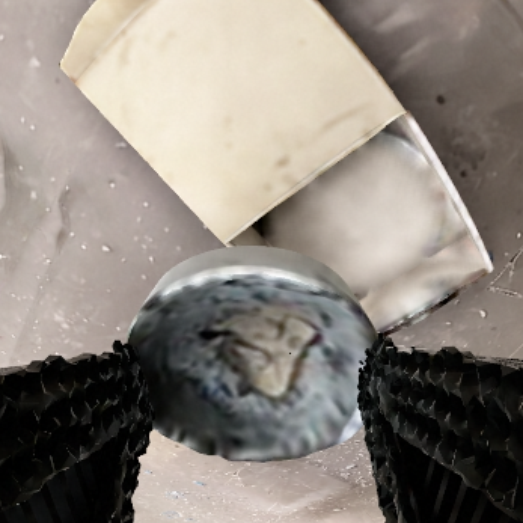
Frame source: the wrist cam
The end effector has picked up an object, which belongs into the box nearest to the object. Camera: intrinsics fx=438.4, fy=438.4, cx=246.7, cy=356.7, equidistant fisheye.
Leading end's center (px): [257, 341]
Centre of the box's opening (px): [371, 252]
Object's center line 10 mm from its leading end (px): [257, 373]
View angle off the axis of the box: 36°
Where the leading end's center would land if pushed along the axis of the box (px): [256, 273]
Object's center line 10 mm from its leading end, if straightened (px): [257, 377]
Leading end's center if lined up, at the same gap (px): [395, 317]
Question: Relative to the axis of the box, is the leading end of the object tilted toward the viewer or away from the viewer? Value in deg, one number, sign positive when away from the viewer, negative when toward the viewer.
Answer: 6
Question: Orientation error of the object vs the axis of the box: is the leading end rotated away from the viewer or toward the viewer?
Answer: Away
